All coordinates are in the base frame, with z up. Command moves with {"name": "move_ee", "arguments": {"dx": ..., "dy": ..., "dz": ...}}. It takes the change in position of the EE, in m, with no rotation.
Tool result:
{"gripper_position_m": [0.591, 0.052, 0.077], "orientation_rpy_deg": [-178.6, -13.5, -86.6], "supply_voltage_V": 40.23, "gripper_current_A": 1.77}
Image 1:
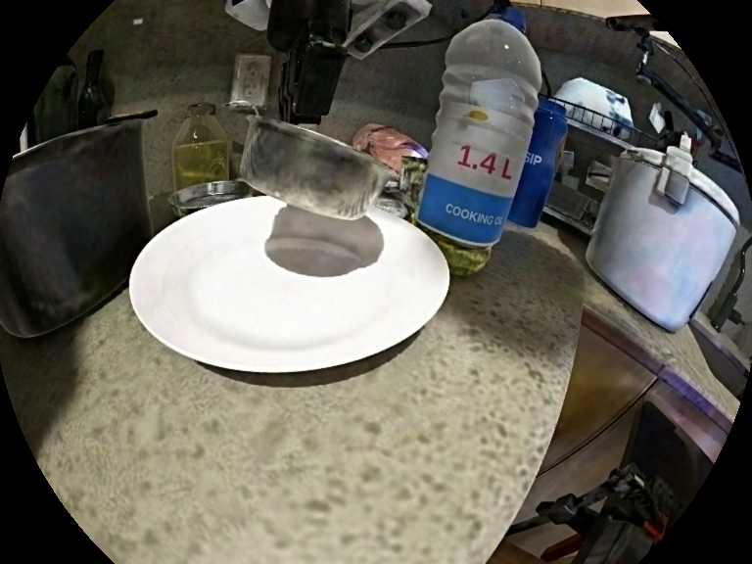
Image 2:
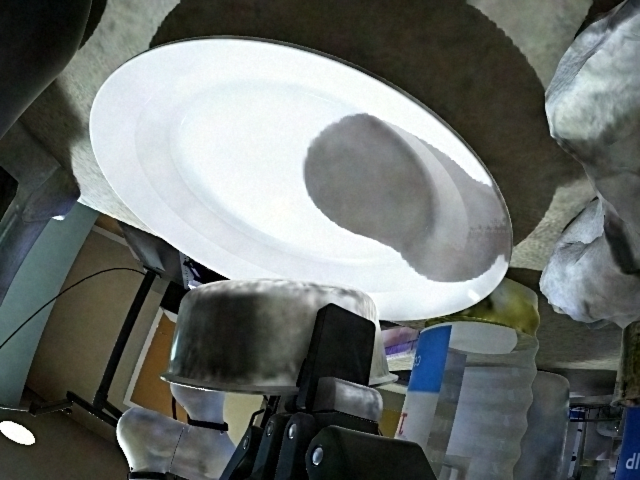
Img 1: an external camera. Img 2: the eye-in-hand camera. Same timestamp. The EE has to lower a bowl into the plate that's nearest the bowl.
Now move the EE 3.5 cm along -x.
{"name": "move_ee", "arguments": {"dx": -0.035, "dy": 0.000, "dz": 0.000}}
